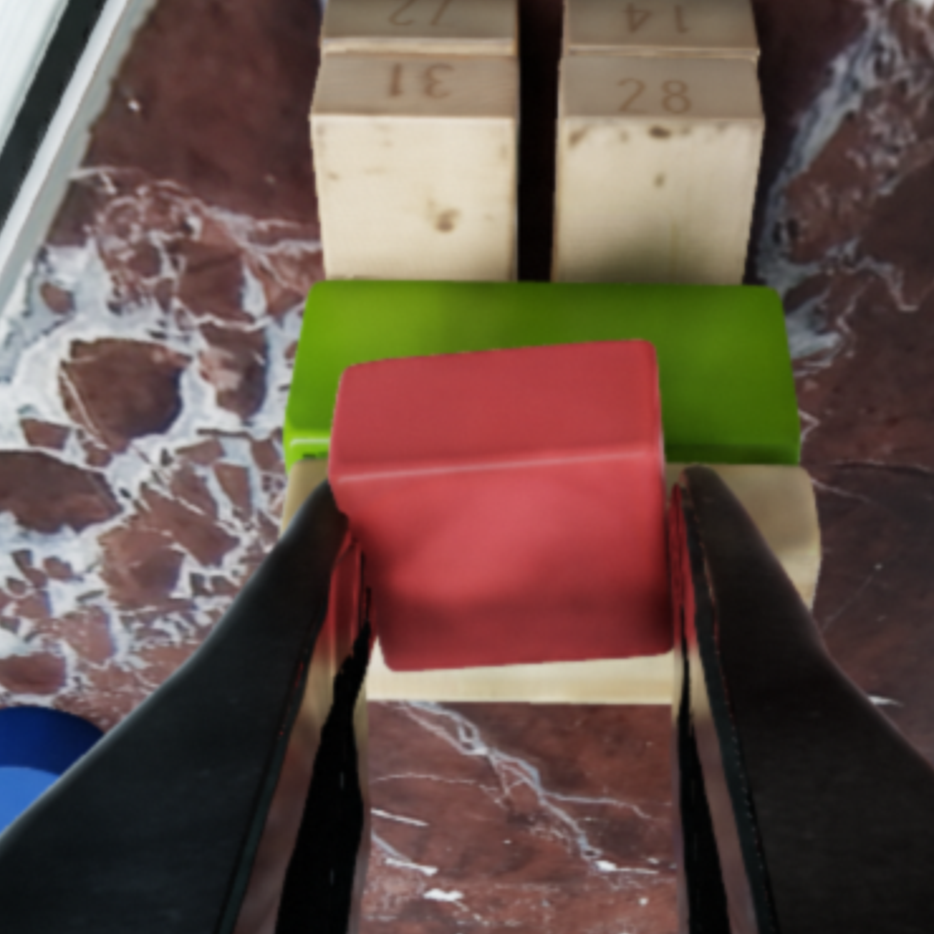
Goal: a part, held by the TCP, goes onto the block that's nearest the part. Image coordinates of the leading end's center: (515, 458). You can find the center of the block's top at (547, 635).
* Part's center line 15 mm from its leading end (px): (512, 572)
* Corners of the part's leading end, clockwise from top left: (338, 358), (654, 332), (671, 546), (395, 564)
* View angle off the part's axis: 46.3°
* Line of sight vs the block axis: 52.0°
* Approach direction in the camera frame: [0.02, -0.71, 0.71]
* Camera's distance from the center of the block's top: 18.1 cm
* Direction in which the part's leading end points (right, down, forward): [0.02, -0.72, 0.70]
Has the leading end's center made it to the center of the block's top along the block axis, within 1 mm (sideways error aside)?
Yes
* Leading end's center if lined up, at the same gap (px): (547, 640)
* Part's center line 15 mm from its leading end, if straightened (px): (512, 571)
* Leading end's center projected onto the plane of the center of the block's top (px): (515, 452)
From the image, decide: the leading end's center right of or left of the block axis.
Left
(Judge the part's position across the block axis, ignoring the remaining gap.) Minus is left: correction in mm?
4 mm
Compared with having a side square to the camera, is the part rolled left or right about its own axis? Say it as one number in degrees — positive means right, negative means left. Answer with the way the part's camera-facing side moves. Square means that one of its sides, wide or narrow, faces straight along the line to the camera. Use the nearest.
-7.8
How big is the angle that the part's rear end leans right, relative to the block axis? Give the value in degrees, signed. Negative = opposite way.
+0.3
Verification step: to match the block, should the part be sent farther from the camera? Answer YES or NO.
YES
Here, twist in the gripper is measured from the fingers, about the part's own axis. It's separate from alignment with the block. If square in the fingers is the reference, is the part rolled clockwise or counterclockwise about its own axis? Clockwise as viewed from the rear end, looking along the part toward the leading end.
Counterclockwise
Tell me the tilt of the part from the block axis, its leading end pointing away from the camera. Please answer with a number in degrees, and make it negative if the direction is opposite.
-0.7
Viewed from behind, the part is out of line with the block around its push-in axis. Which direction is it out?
Counterclockwise
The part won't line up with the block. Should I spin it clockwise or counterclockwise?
Spin it 6.7° clockwise.
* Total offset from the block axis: 0.030 m
